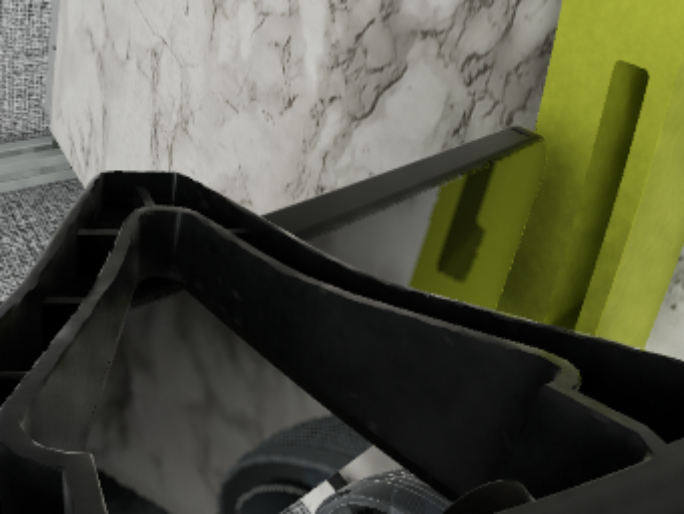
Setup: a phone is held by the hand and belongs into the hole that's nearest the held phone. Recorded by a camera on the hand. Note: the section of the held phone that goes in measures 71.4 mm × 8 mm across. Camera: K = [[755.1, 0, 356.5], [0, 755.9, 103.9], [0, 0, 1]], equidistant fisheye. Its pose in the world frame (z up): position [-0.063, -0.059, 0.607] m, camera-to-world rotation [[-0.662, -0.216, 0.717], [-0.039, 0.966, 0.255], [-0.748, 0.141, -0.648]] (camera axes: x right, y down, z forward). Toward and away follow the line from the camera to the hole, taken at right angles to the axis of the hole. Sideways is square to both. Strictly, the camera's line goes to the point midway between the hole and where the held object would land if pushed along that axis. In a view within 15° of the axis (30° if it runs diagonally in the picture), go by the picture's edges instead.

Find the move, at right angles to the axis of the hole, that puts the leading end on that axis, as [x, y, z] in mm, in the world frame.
[-21.5, -16.4, 0.0]
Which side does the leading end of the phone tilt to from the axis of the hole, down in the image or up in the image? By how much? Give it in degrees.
up, 5°
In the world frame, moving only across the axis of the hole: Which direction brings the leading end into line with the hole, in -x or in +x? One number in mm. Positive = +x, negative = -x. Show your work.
Move down in the image ≈ 0.9 mm, along [-0.63, 0.77, 0.00]
Move away from the camera ≈ -27.0 mm, along [0.77, 0.63, 0.00]
x: 0.9 × -0.63 + -27.0 × 0.77 = -21.4 mm
Answer: -21.4
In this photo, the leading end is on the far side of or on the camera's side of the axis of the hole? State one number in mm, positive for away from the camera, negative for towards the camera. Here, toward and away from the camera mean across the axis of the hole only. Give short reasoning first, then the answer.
Leading end at [503, 251], hole at [593, 212]
Gap along the axis ≈ 4.5 mm
Pushed straight in, it lands at [513, 246]
Its miss has a component of 86.7 px away from the camera
Scale that way ≈ 3.21 px/mm
Offset = 86.7 / 3.21 = 27.0 mm
Answer: 27.0
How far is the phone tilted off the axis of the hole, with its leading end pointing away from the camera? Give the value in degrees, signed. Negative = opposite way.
10
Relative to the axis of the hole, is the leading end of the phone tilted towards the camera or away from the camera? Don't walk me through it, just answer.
away
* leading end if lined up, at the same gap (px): [583, 217]
